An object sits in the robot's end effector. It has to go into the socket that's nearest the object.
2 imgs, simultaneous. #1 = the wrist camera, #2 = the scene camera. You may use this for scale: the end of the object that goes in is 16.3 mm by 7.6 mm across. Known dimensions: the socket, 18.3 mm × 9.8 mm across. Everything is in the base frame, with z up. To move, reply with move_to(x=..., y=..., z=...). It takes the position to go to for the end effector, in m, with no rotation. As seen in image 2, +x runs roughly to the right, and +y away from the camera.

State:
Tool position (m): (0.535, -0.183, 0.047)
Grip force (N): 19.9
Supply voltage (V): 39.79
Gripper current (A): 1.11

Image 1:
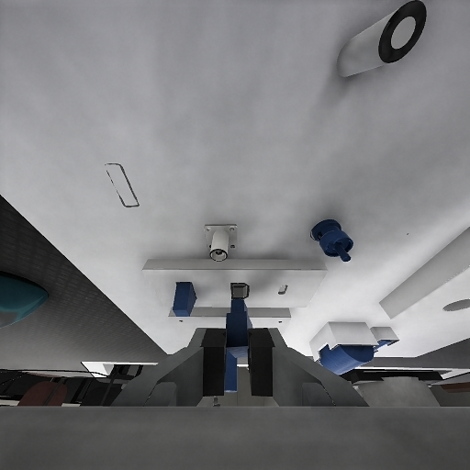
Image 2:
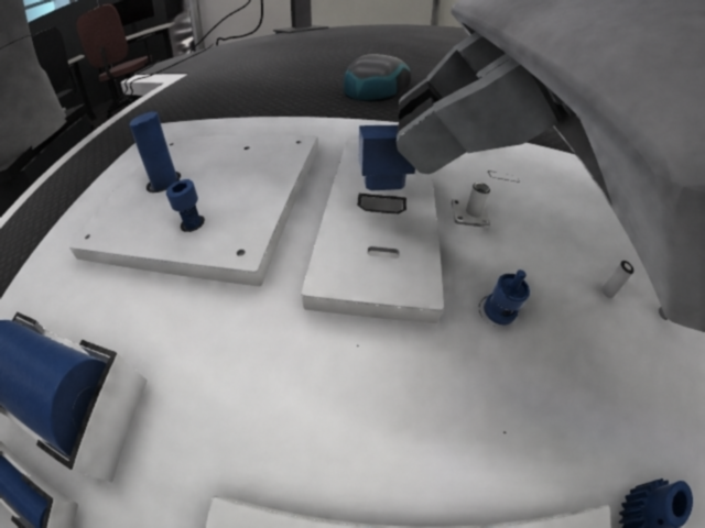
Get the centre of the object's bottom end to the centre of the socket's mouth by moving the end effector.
move_to(x=0.535, y=-0.183, z=0.037)

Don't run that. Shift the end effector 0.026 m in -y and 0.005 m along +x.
move_to(x=0.540, y=-0.209, z=0.047)
